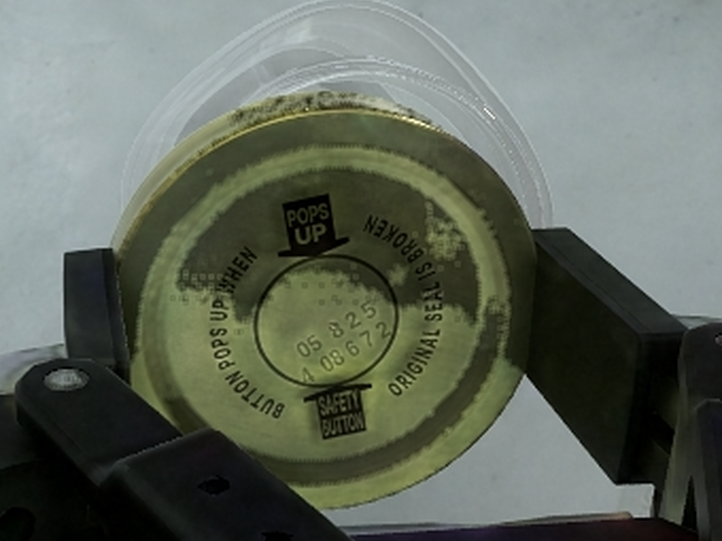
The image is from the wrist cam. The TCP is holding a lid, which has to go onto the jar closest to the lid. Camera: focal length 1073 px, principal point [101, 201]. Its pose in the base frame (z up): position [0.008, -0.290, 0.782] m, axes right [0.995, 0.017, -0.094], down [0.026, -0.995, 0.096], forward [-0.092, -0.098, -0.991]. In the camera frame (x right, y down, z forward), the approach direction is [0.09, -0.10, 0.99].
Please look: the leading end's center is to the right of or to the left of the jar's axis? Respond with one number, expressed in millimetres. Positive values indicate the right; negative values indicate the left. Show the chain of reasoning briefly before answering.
Leading end at [308, 295], jar at [365, 238]
Gap along the axis ≈ 15.3 mm
Pushed straight on, it lands at [300, 278]
Its miss has a component of 64.1 px to the left
Scale that way ≈ 5.95 px/mm
Offset = 64.1 / 5.95 = 10.8 mm
Answer: -10.8

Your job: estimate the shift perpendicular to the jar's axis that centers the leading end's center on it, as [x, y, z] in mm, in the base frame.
[10.7, 7.2, 0.0]

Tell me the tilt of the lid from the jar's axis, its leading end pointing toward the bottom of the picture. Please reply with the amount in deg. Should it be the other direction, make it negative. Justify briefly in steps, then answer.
Leading end at [308, 295]
10 mm back along its center line: [323, 321]
If it were straight, that would be at [315, 307]
The difference has a component of 14.1 px toward the bottom of the picture
At about 6.64 px/mm, that's 14.1 / 6.64 = 2.1 mm
Its tail end leans asin(2.1 / 10) = 12° that way, so its leading end points toward the top of the picture
Answer: -12

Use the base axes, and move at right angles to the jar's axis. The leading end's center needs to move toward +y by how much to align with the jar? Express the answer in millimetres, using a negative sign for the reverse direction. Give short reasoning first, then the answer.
Move to the right ≈ 10.8 mm, along [1.00, 0.02, 0.00]
Move toward the bottom of the picture ≈ -7.0 mm, along [0.02, -1.00, 0.00]
y: 10.8 × 0.02 + -7.0 × -1.0 = 7.2 mm
Answer: 7.2

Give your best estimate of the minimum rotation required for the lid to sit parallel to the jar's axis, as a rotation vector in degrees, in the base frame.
[-12, -8, 0]

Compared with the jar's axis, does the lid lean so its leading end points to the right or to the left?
left

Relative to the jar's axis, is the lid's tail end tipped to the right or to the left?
right

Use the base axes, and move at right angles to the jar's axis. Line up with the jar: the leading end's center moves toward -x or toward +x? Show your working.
Move to the right ≈ 10.8 mm, along [1.00, 0.02, 0.00]
Move toward the bottom of the picture ≈ -7.0 mm, along [0.02, -1.00, 0.00]
x: 10.8 × 1.0 + -7.0 × 0.02 = 10.7 mm
Answer: +x

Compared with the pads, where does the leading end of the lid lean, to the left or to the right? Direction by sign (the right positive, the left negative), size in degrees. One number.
0

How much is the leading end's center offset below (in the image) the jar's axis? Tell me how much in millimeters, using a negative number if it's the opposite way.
7.0

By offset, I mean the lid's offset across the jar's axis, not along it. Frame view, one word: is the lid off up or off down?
down

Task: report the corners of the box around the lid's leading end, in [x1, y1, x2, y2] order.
[100, 90, 514, 476]

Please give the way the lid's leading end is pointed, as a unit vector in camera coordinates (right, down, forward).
[-0.04, -0.31, 0.95]

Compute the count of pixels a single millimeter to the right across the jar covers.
6.0

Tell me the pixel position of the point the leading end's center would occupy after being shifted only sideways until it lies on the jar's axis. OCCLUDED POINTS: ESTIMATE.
[379, 251]
